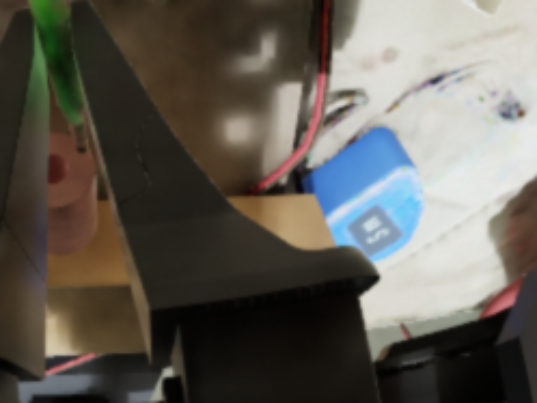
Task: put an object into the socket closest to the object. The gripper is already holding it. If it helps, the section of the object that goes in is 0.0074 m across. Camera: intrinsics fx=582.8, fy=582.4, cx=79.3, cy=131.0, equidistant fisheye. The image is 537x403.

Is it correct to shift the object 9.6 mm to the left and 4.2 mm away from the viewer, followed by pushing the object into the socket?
No. Tilt the object's tail end 4 degrees to the right, pivoting on its leading end. Then make that move, and push it straight in.
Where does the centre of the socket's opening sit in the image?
(51, 168)
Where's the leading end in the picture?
(82, 148)
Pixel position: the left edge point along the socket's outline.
(33, 171)
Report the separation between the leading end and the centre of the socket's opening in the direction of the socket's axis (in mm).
16.0
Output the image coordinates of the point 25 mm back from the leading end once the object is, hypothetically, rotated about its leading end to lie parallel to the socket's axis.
(78, 93)
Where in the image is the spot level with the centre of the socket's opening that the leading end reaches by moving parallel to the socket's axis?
(84, 176)
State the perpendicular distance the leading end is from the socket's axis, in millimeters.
10.4
